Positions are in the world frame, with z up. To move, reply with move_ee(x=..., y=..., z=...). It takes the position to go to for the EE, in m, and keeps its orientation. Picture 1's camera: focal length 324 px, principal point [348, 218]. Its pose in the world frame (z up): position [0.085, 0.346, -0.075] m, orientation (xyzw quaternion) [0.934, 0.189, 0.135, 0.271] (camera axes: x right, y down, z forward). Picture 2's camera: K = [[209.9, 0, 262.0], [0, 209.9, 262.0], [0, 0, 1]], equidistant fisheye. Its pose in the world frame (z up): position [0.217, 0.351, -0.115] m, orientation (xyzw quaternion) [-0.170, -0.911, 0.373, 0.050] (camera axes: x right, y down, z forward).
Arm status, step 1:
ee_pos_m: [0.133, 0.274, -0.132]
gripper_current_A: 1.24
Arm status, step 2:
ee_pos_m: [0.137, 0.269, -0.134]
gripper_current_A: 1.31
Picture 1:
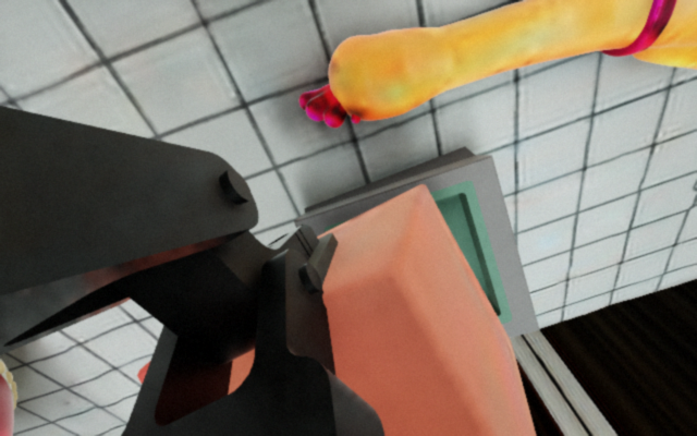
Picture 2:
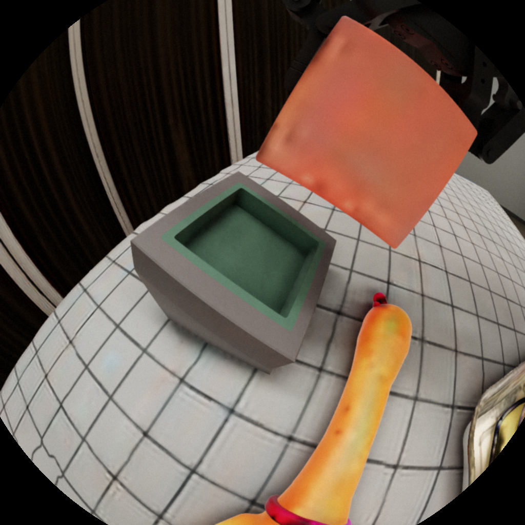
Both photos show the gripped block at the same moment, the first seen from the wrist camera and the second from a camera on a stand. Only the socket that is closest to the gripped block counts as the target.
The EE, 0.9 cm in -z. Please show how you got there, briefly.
Now at [0.137, 0.269, -0.134]
Move by [0.000, 0.000, -0.009]
x: 0.137 + 0.000 = 0.137
y: 0.269 + 0.000 = 0.269
z: -0.134 - 0.009 = -0.143
Answer: move_ee(x=0.137, y=0.269, z=-0.143)

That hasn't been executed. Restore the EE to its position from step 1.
move_ee(x=0.133, y=0.274, z=-0.132)

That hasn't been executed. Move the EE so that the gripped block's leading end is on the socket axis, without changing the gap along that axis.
move_ee(x=0.155, y=0.271, z=-0.127)
